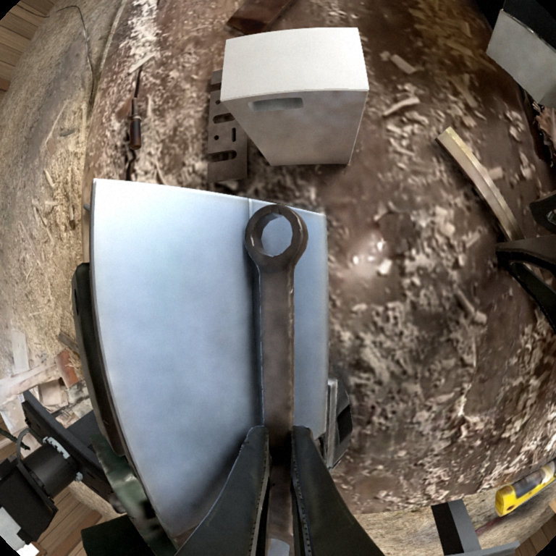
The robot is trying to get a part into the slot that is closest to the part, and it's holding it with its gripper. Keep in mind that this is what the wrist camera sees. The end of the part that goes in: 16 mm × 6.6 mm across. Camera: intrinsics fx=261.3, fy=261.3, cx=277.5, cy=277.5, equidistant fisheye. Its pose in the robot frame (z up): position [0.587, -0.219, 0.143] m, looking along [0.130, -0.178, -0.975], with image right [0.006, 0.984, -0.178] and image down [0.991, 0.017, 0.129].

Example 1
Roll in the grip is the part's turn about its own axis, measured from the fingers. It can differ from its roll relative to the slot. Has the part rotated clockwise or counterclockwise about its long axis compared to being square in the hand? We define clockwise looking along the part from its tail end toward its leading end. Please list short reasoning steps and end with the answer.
Across its leading end, its midline runs from [260, 207] to [293, 204]
Square in the fingers, that would run from [258, 206] to [294, 206]
So it's rolled about 22° counterclockwise
=> Counterclockwise
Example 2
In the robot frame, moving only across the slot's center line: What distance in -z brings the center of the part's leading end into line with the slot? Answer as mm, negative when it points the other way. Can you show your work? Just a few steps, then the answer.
Move right ≈ 0.0 mm, along [0.00, 0.98, -0.18]
Move away from the camera ≈ 8.2 mm, along [0.00, -0.18, -0.98]
z: 0.0 × -0.18 + 8.2 × -0.98 = -8.0 mm
=> 8.0
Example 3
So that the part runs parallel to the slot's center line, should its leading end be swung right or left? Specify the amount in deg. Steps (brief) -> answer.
Leading end at [276, 206]
50 mm back along its center line: [274, 393]
If it were straight, that would be at [277, 383]
The difference has a component of 2.5 px left
At about 3.53 px/mm, that's 2.5 / 3.53 = 0.7 mm
Its tail end leans asin(0.7 / 50) = 1° that way, so its leading end points right
=> Left, 1°
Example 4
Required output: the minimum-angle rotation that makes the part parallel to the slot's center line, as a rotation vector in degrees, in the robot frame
[0, 7, 0]
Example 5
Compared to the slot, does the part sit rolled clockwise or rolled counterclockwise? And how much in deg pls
Counterclockwise, 11°
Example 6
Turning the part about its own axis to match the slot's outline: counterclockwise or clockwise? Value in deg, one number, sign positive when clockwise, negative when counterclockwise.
11
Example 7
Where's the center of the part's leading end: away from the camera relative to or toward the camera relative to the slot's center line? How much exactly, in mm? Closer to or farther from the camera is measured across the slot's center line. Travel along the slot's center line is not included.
Toward, 8.2 mm
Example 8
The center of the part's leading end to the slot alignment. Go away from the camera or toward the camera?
Away
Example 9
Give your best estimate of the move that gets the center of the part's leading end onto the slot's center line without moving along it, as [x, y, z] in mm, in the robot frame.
[0.0, -1.5, -8.1]
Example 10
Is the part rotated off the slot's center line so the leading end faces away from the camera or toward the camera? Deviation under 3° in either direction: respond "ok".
Away
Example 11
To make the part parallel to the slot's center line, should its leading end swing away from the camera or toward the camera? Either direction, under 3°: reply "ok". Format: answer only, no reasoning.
Toward
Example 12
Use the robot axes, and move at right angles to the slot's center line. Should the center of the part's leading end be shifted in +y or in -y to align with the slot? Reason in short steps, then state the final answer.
Move right ≈ 0.0 mm, along [0.00, 0.98, -0.18]
Move away from the camera ≈ 8.2 mm, along [0.00, -0.18, -0.98]
y: 0.0 × 0.98 + 8.2 × -0.18 = -1.5 mm
=> -y
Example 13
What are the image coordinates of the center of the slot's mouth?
[275, 104]
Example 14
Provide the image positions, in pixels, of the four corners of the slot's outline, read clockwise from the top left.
[246, 102], [301, 96], [304, 108], [252, 112]
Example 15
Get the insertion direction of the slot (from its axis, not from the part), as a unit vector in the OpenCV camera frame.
[-0.01, -0.99, -0.13]
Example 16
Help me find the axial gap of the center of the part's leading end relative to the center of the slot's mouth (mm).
34.9 mm
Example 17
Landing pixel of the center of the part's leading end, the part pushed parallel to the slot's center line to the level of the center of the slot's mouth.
[275, 91]
